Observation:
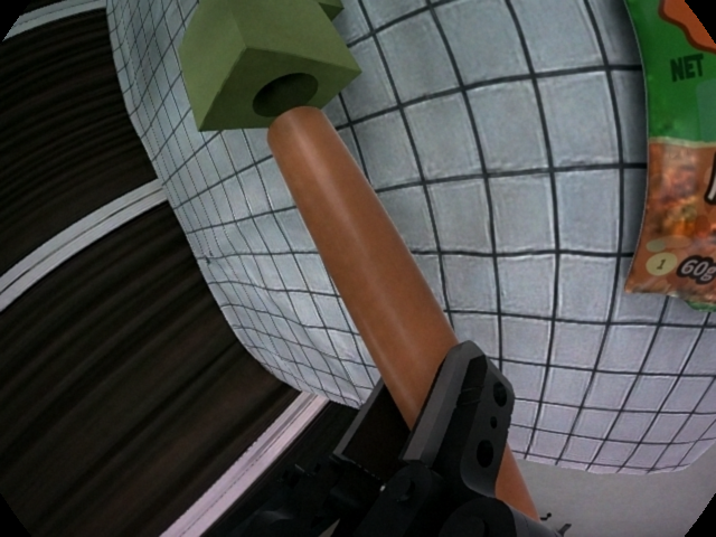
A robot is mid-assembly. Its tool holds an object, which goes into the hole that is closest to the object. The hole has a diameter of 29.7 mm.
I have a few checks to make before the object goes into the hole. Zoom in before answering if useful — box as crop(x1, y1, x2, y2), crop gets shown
crop(130, 0, 470, 340)
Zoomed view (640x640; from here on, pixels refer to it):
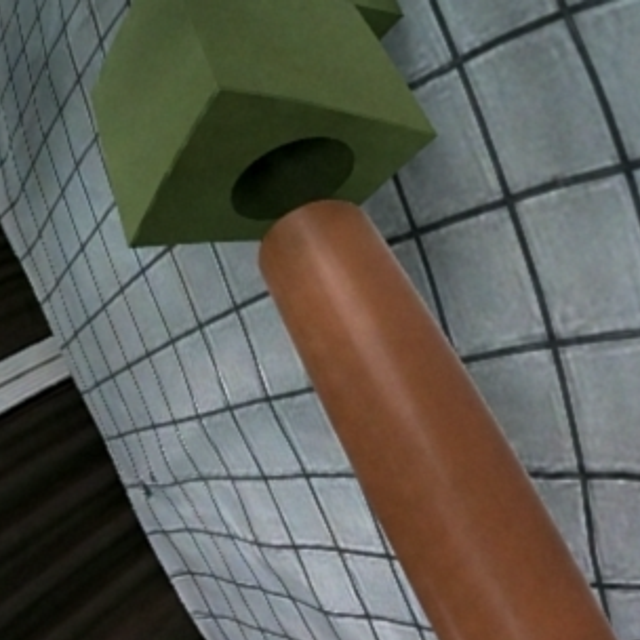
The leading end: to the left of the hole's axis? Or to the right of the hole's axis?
left
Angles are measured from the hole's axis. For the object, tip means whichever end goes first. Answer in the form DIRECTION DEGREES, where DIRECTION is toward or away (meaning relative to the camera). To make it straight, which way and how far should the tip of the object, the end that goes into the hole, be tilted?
toward 16
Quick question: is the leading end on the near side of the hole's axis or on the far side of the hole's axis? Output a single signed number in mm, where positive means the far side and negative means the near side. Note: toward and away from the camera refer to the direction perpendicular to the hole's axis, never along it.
0.2
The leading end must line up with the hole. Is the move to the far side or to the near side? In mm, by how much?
near side, 0.2 mm
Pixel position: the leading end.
(313, 244)
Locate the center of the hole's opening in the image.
(293, 181)
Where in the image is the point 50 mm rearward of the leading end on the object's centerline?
(416, 433)
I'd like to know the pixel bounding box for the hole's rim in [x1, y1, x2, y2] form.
[230, 137, 354, 220]
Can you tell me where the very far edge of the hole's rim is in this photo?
(306, 210)
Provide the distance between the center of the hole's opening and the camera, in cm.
13.1 cm
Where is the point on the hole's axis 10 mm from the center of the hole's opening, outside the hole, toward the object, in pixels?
(308, 214)
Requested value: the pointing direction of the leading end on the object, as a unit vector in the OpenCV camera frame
[-0.45, -0.87, 0.22]
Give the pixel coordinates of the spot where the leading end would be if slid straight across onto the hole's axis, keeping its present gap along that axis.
(320, 240)
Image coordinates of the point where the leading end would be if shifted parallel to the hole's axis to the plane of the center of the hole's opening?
(287, 184)
